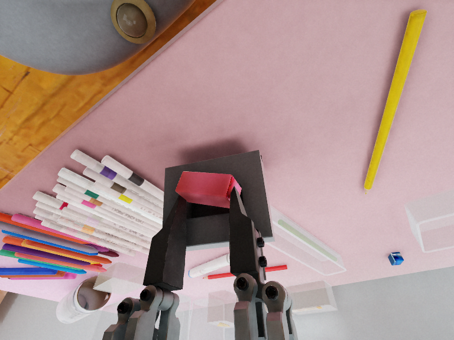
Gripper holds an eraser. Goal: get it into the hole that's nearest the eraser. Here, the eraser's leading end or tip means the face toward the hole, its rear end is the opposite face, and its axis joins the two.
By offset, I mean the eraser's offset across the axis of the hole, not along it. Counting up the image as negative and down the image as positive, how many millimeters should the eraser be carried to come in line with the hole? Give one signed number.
+2.0 mm

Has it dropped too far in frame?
No

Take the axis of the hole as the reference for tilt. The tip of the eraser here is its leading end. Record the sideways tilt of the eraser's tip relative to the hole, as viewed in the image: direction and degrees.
Right, 7°

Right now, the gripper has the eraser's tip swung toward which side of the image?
Right

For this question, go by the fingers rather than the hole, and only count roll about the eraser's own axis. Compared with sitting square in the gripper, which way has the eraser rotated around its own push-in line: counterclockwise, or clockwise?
It has rotated clockwise, by 20 degrees.

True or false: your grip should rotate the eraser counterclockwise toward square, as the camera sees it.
True

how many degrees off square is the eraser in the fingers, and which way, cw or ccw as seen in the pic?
20° cw

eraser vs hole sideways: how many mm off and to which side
2.9 mm, right

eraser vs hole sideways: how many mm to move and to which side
2.9 mm, left

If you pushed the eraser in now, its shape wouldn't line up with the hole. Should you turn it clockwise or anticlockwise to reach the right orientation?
Turn it anticlockwise.

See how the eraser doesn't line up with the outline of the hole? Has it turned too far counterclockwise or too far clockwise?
clockwise

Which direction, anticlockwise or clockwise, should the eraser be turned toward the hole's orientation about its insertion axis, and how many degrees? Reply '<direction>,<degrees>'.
anticlockwise,19

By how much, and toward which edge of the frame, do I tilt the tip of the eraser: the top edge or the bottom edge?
8° toward the top edge
